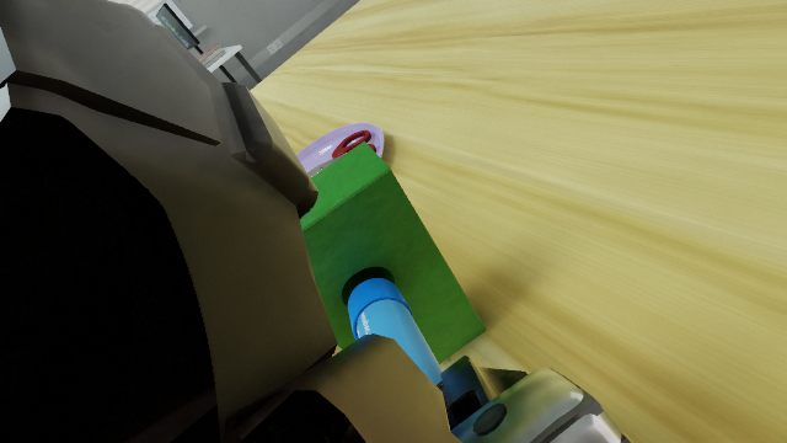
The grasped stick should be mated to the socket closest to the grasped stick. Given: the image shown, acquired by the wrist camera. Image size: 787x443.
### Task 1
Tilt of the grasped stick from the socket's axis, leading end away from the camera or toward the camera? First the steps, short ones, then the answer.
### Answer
If it were straight, the grasped stick would be seen about 48° from end-on
It's seen about 30° from end-on
Its back end leans 48 - 30 = 18° toward the camera, so its leading end points away from the camera
So: away

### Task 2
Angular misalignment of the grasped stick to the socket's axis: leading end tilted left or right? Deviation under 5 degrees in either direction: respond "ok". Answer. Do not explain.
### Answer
ok
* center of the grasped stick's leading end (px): x=374, y=302
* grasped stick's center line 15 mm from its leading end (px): x=380, y=318
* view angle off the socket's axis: 46 degrees
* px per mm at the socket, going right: 2.0
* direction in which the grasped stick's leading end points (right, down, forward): [-0.24, -0.25, 0.94]
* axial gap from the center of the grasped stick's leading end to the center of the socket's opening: 7.3 mm
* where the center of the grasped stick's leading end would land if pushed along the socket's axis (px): x=369, y=292
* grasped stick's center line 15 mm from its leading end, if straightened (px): x=385, y=324
